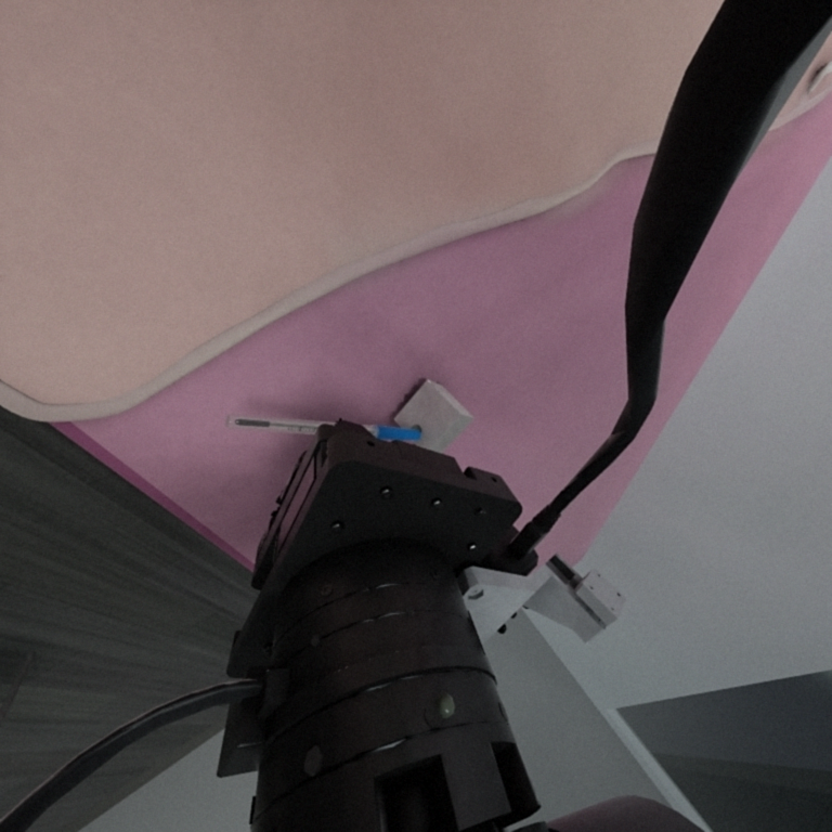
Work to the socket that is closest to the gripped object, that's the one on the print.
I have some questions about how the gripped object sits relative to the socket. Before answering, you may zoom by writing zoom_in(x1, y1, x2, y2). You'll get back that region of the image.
zoom_in(370, 390, 480, 500)
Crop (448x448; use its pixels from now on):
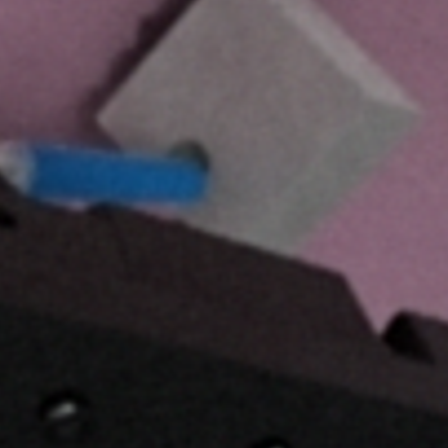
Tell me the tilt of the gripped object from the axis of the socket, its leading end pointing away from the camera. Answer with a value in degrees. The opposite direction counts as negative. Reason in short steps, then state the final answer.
Leading end at [194, 183]
30 mm back along its center line: [70, 174]
If it were straight, that would be at [105, 174]
The difference has a component of 38.8 px further from the camera
At about 5.16 px/mm, that's 38.8 / 5.16 = 7.5 mm
Its back end leans asin(7.5 / 30) = 14° that way, so its leading end points nearer to the camera
=> -14
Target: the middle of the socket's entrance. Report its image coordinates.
[186, 163]
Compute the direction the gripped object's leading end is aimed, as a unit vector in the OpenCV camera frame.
[0.68, 0.10, 0.72]
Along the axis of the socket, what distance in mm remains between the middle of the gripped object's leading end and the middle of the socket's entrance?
2.4 mm
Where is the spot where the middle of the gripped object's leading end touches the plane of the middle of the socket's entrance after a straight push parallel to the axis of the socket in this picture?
[200, 184]
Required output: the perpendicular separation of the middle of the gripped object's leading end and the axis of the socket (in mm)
4.8
